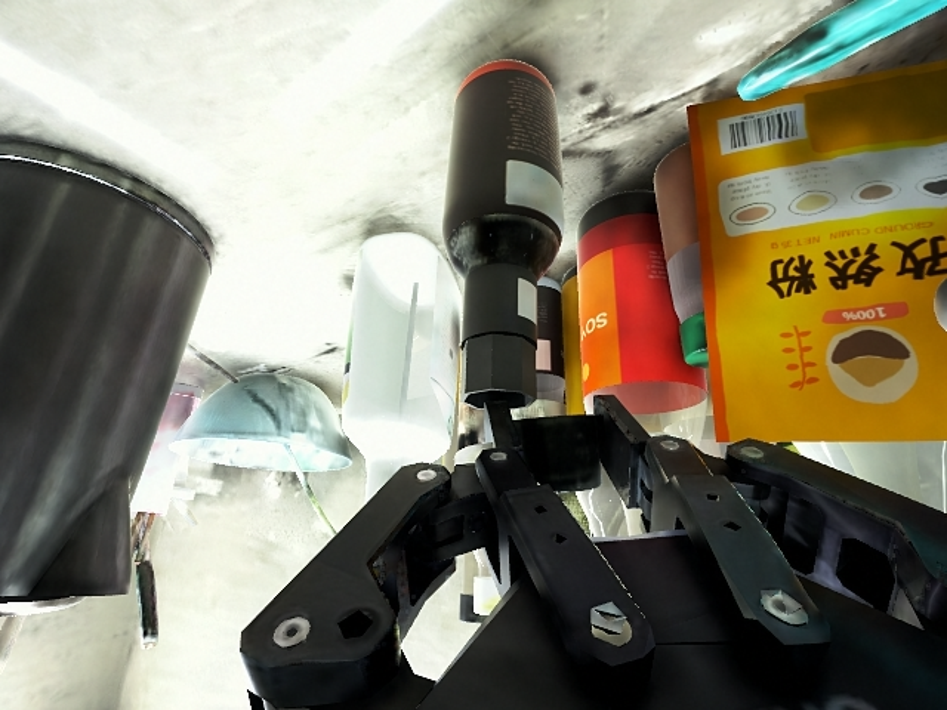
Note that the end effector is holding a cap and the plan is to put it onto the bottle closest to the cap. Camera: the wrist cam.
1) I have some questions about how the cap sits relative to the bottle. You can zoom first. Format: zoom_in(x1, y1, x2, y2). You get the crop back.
zoom_in(410, 190, 720, 500)
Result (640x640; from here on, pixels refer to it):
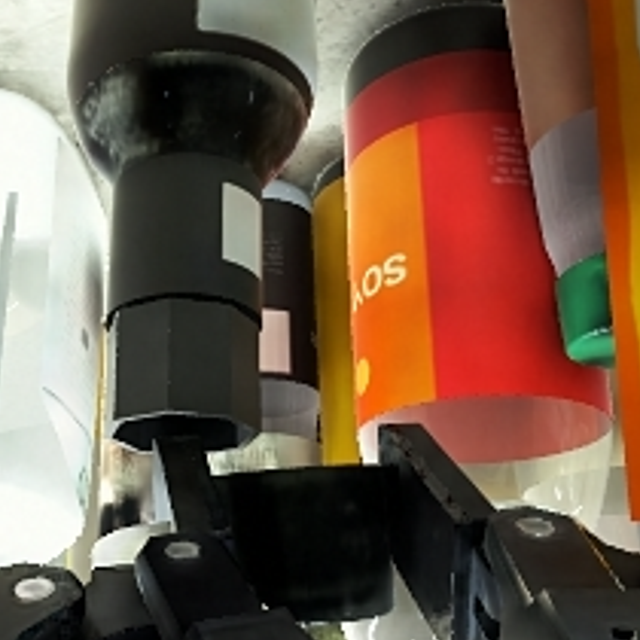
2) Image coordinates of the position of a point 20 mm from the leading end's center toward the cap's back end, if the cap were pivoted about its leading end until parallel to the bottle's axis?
(286,590)
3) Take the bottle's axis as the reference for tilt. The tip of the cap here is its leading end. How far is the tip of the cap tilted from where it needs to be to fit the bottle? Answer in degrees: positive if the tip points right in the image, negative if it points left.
-5°
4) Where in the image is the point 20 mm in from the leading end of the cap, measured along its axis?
(295,591)
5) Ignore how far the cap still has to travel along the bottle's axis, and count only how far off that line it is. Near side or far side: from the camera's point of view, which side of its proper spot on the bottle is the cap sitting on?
Near side
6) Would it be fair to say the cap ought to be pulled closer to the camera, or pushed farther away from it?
pushed
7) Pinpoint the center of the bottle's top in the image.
(180,435)
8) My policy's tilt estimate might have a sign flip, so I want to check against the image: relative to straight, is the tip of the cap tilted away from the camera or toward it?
The tip is tilted toward the camera.
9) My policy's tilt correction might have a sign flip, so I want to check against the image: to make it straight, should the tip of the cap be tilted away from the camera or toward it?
The tip should be tilted away from the camera.
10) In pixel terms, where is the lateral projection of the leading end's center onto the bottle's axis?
(180,476)
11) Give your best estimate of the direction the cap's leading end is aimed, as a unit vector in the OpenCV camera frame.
[-0.08, -0.98, 0.18]
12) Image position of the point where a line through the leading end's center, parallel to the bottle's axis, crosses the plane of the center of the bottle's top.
(282,429)
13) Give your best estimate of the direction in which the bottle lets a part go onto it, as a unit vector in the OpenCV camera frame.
[0.03, -0.93, 0.38]
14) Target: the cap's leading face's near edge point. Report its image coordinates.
(290,467)
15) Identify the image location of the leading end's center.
(283,472)
